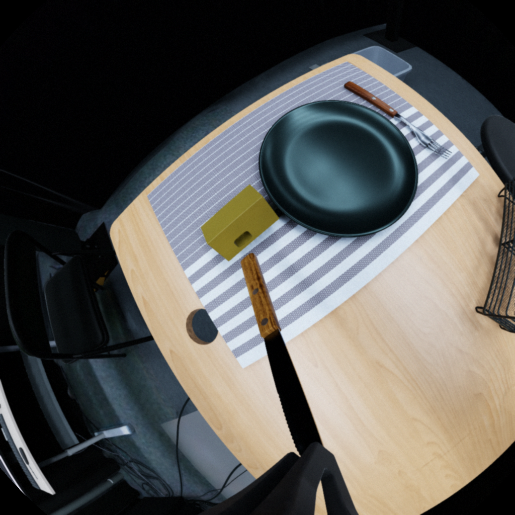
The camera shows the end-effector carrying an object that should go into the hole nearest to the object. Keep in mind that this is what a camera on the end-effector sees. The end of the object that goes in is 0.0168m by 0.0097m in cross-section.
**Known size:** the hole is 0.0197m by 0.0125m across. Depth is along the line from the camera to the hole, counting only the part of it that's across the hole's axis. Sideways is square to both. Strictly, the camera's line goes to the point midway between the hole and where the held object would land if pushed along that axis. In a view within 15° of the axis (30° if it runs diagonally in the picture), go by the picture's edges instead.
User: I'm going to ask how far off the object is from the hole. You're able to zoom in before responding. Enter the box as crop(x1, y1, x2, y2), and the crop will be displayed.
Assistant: crop(210, 210, 310, 310)
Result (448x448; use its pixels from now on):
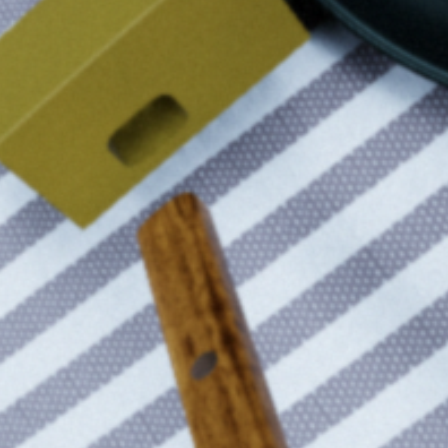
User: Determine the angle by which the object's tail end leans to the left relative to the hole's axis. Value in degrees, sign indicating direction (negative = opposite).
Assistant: 7
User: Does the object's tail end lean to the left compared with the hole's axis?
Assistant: Yes
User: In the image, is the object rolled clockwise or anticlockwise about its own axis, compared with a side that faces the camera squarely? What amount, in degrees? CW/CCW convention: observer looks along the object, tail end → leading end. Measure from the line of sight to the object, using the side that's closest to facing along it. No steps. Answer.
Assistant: Anticlockwise, 25°
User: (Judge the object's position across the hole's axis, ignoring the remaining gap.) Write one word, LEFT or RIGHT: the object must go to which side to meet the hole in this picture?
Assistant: RIGHT
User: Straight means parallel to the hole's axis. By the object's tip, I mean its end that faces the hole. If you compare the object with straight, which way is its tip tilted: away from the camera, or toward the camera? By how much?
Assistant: Away from the camera, 12 degrees
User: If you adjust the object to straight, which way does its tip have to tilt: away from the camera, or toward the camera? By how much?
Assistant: Toward the camera, 12 degrees
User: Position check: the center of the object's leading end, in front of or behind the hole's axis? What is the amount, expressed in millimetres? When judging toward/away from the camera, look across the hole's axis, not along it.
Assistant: Behind, 7.0 mm
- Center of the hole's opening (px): x=147, y=131
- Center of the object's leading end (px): x=170, y=216
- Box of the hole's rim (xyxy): [107, 94, 187, 166]
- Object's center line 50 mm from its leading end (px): x=214, y=355
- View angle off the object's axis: 32°
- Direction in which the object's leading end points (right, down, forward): [-0.19, -0.51, 0.84]
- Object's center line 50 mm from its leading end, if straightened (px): x=264, y=371
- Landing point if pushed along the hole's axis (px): x=138, y=163
